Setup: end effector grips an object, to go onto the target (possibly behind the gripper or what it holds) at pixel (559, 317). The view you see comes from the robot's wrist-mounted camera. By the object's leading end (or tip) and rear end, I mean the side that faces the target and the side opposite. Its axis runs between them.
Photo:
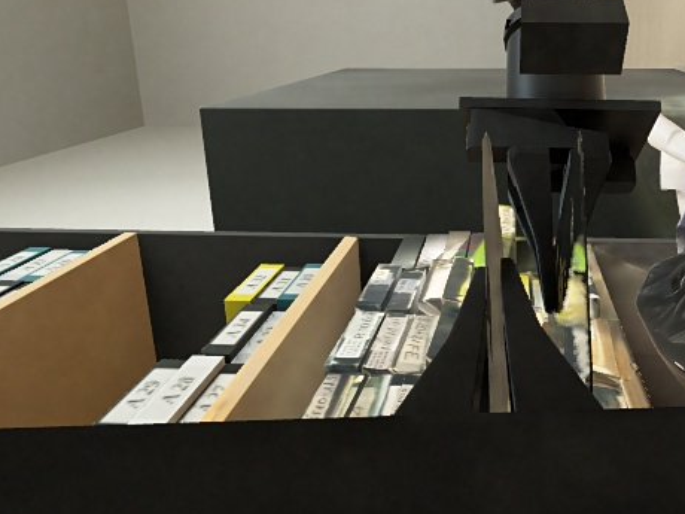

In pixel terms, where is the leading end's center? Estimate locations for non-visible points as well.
(503, 307)
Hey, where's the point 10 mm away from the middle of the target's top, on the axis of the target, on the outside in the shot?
(535, 317)
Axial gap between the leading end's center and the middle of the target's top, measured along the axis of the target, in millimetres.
23.4 mm
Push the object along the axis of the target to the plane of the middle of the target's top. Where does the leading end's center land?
(561, 308)
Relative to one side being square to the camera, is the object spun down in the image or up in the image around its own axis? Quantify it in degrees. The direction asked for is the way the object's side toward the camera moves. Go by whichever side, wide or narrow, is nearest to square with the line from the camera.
Up, 1 degree
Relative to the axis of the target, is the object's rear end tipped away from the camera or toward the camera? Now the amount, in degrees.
0 degrees
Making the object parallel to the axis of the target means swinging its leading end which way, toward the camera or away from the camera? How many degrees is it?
0 degrees
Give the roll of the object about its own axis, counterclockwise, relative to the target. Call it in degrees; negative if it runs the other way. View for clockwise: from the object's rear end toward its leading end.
-13
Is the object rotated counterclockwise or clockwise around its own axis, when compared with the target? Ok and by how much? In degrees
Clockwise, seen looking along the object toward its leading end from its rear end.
Clockwise, 13 degrees
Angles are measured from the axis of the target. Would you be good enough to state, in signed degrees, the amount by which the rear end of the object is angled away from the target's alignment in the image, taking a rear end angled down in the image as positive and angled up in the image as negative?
+3°
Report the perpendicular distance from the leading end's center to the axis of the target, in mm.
12.7 mm
